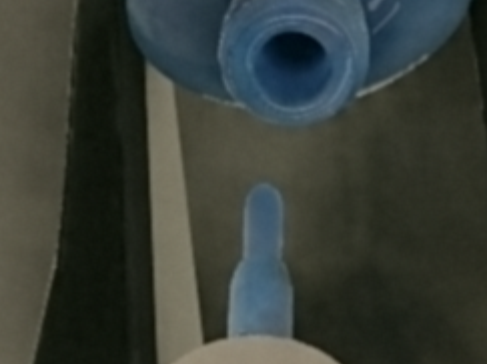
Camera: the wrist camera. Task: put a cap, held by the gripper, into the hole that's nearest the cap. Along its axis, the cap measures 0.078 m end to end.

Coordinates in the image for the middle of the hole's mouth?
(292, 68)
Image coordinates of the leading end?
(264, 190)
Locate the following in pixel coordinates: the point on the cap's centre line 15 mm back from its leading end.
(261, 286)
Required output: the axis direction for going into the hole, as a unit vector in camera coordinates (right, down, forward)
[0.05, -0.47, 0.88]
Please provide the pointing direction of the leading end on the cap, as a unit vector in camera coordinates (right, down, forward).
[0.04, -0.56, 0.83]
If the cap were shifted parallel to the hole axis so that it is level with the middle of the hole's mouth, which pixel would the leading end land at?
(265, 174)
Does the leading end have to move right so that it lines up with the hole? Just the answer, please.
Yes
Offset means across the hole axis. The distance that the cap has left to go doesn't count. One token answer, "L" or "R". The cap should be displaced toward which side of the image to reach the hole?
R
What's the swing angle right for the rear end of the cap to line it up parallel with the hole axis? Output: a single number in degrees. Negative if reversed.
-1
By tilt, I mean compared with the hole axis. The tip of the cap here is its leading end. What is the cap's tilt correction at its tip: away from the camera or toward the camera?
The tip needs 6° away from the camera.
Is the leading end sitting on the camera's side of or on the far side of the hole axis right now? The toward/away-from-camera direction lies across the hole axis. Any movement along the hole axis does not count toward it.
Far side
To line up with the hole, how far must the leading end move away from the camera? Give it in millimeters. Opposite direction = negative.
-10
